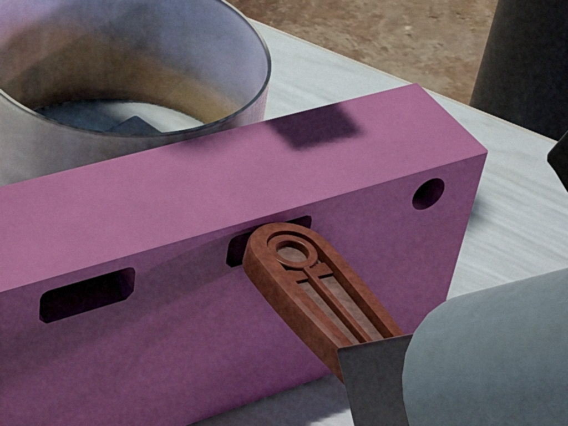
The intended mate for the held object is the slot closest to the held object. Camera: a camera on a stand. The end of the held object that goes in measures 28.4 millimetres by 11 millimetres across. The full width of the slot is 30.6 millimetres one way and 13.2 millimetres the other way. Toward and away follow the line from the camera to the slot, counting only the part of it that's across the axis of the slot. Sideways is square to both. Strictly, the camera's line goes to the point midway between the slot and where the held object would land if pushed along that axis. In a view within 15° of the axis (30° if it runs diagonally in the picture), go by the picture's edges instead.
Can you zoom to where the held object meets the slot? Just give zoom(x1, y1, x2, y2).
zoom(180, 160, 400, 380)
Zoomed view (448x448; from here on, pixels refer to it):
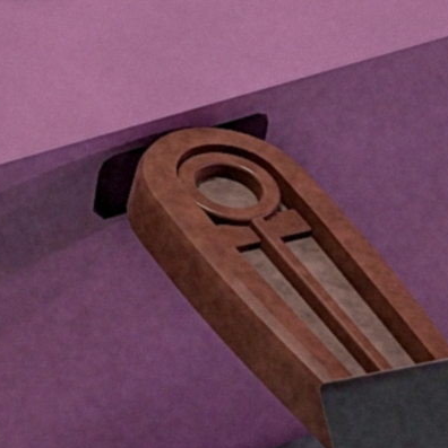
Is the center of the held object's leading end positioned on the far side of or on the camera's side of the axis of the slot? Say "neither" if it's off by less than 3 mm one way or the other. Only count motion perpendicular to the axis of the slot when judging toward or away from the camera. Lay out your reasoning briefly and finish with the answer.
Leading end at (174, 150), slot at (181, 166)
Gap along the axis ≈ 0.2 mm
Pushed straight in, it lands at (174, 149)
Its miss has a component of 17.5 px towards the camera
Scale that way ≈ 3.96 px/mm
Offset = 17.5 / 3.96 = 4.4 mm
Final answer: Camera's side
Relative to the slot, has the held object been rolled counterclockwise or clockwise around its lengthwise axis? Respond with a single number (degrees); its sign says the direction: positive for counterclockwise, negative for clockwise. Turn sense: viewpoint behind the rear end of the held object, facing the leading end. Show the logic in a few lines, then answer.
Across its leading end, its midline runs from (141, 156) to (208, 143)
Matched to the slot, that would run from (140, 160) to (208, 140)
So it's rolled about 7° clockwise
Final answer: -7
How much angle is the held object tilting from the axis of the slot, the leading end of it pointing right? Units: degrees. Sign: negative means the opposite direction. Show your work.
Leading end at (174, 150)
50 mm back along its center line: (355, 361)
If it were straight, that would be at (353, 363)
The difference has a component of 2.8 px right
At about 7.02 px/mm, that's 2.8 / 7.02 = 0.4 mm
Its rear end leans asin(0.4 / 50) = 0° that way
Final answer: 0
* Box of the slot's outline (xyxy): [93, 114, 267, 216]
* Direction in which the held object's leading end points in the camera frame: [-0.52, -0.59, 0.61]
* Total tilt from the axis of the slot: 0 degrees
